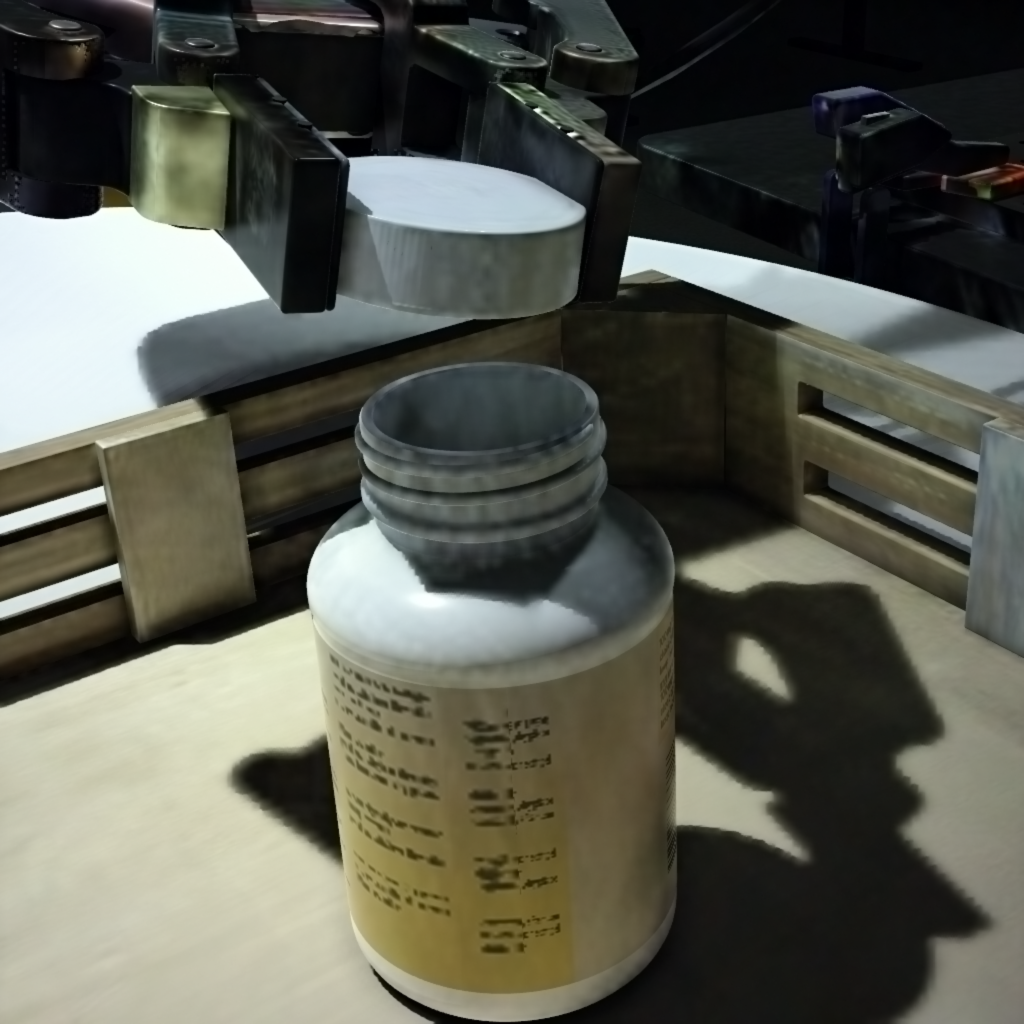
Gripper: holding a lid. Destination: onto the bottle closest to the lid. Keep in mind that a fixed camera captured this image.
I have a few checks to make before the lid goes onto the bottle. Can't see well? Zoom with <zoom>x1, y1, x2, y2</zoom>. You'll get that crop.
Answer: <zoom>230, 0, 780, 550</zoom>
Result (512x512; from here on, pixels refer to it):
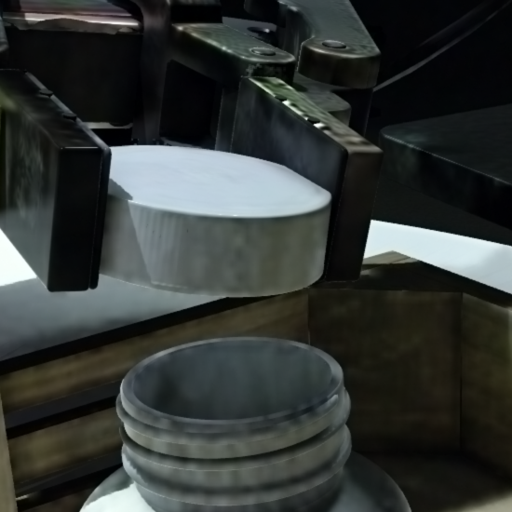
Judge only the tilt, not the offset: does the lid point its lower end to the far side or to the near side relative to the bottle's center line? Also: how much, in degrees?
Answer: Near side, 1.4 degrees
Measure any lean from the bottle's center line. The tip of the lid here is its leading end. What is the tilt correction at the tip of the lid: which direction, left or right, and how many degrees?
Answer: Right, 10.4°
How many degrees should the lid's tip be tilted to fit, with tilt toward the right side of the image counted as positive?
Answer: 10.4°
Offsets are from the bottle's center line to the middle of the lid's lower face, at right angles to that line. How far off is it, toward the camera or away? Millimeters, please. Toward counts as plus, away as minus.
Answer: -2.6 mm
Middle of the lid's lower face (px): [192, 253]
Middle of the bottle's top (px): [232, 378]
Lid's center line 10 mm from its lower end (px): [199, 188]
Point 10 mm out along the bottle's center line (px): [228, 318]
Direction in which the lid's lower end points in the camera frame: [-0.12, 0.90, 0.42]
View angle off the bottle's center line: 66.9 degrees
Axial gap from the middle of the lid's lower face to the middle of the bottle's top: 19.7 mm
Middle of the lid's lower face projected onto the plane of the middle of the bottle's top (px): [202, 373]
